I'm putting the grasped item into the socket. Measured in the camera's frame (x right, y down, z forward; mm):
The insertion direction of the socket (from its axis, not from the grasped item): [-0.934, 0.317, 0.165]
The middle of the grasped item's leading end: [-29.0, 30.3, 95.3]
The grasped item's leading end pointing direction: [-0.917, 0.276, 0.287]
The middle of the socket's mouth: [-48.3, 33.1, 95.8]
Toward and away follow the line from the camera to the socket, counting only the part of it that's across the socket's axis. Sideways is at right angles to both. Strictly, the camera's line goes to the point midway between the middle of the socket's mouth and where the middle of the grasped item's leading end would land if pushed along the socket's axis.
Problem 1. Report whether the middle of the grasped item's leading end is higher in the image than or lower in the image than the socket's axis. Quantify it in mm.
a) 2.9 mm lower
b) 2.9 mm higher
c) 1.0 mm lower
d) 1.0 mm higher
a

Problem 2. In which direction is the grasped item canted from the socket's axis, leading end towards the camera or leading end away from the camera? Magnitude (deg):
Away, 7 degrees

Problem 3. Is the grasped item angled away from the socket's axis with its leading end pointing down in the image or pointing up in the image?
Up

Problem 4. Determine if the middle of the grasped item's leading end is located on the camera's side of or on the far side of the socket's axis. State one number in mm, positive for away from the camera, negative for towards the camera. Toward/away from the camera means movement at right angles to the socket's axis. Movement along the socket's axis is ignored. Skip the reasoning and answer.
3.3
